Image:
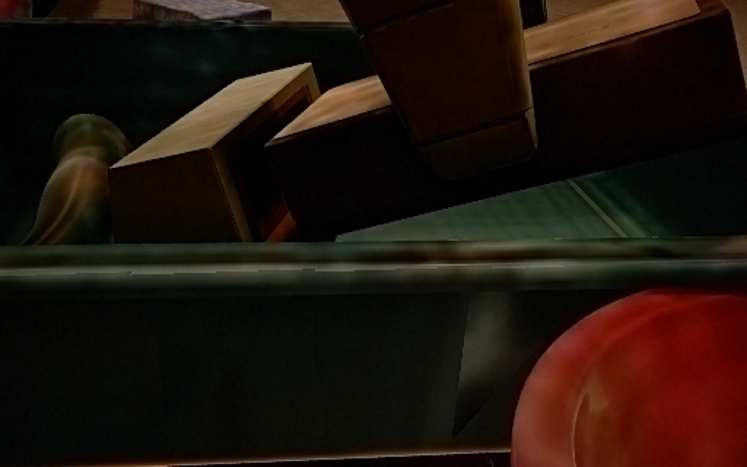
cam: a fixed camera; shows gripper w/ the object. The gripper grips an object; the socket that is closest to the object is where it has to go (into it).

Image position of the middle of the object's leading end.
(313, 160)
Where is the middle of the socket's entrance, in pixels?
(291, 176)
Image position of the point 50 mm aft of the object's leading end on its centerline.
(465, 118)
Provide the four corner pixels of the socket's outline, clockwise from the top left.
(235, 159), (305, 94), (334, 189), (274, 274)
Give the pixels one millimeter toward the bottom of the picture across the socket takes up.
3.2
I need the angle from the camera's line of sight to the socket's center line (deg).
68°
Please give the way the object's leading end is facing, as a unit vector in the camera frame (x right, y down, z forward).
[-0.91, 0.22, 0.36]
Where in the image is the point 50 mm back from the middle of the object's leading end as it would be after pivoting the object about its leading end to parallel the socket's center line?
(469, 128)
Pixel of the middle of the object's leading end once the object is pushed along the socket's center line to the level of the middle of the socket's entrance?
(289, 165)
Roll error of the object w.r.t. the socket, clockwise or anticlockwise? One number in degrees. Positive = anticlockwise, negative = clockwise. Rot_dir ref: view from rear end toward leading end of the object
0
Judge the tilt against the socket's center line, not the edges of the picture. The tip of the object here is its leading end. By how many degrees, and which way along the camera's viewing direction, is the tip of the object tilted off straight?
3° away from the camera
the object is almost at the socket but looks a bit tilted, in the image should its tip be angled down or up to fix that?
its tip should be angled up.
